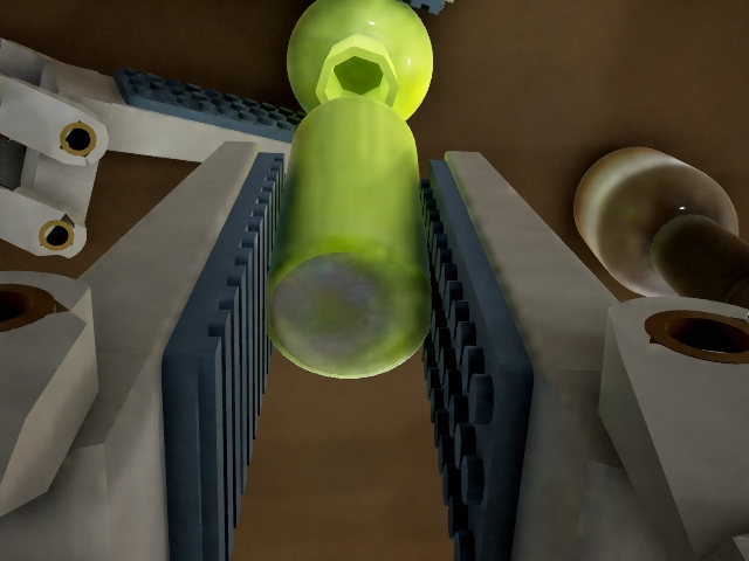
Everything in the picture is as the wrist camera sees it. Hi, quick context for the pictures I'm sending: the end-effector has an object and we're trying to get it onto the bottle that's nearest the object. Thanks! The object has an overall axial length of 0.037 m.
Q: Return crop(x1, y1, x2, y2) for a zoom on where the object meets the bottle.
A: crop(150, 20, 510, 380)
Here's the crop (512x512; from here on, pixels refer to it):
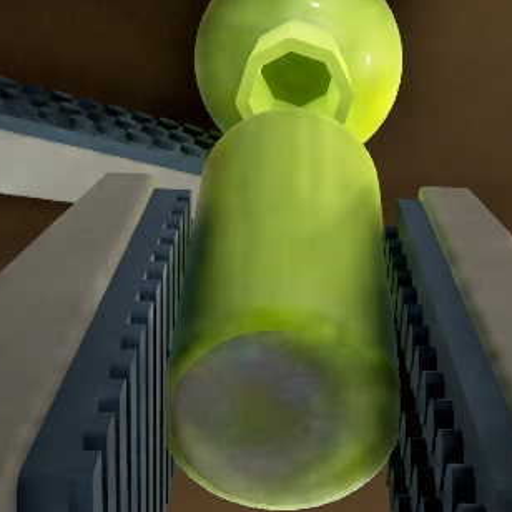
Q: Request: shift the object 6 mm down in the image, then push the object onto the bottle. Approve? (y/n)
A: No. That move goes the wrong way. Swing the object's tail end 15.5 degrees up in the image, pivoting on its leading end. Shift the object 6 mm up in the image. Then slide it straight on.
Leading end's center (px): (289, 188)
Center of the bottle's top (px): (294, 98)
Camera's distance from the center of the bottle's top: 13.5 cm
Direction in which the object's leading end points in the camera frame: [0.00, -0.57, 0.82]
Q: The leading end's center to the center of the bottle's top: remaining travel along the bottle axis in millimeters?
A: Hard to tell when looking along the axis: roughly 10 to 24 mm. A look from the side would help.
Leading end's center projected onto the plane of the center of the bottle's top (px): (292, 154)
